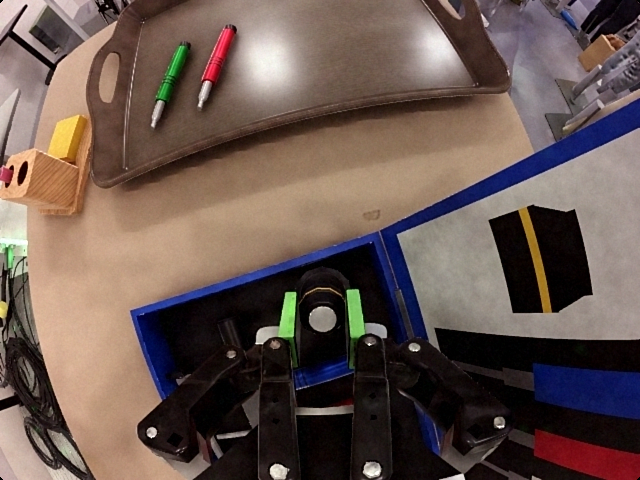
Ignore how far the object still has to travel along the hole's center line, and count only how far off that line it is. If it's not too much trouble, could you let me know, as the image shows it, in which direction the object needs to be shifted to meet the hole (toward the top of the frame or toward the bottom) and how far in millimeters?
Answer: Toward the top of the frame, 4 mm
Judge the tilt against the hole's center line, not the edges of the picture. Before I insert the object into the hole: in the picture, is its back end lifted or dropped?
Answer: Dropped
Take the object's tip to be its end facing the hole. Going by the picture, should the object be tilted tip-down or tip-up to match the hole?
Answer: tip-down
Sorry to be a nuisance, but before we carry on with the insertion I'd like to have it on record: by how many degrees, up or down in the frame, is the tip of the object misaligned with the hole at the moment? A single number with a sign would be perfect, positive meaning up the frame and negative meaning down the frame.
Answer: +12°
